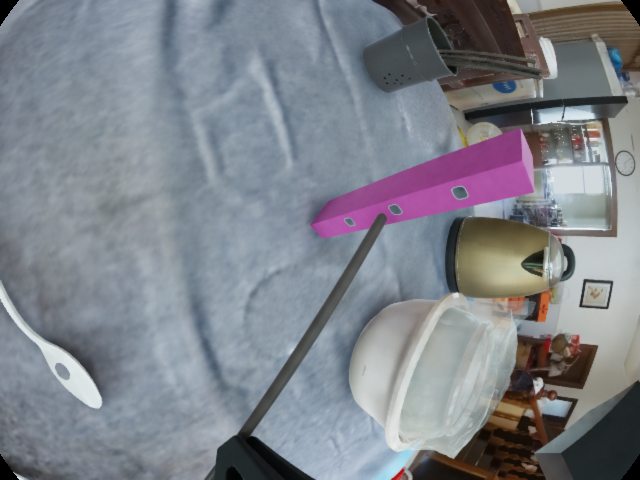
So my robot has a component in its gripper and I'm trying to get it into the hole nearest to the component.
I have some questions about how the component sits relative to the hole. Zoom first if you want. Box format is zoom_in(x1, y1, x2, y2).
zoom_in(330, 160, 430, 260)
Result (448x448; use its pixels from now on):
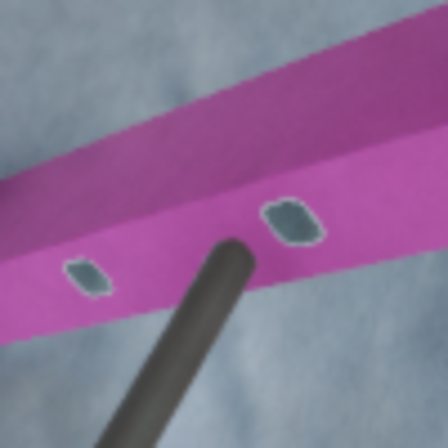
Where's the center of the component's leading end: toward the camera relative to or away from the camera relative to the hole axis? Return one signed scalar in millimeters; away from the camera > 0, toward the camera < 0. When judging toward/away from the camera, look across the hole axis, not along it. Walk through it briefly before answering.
Leading end at (237, 251), hole at (292, 223)
Gap along the axis ≈ 10.9 mm
Pushed straight in, it lands at (268, 197)
Its miss has a component of 10.5 px toward the camera
Scale that way ≈ 4.67 px/mm
Offset = 10.5 / 4.67 = 2.2 mm
Final answer: -2.2
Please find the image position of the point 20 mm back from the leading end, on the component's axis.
(172, 365)
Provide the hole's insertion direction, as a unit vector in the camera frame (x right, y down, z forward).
[0.53, -0.73, 0.43]
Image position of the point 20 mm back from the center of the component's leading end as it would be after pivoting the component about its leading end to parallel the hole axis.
(171, 364)
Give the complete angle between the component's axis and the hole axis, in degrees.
1
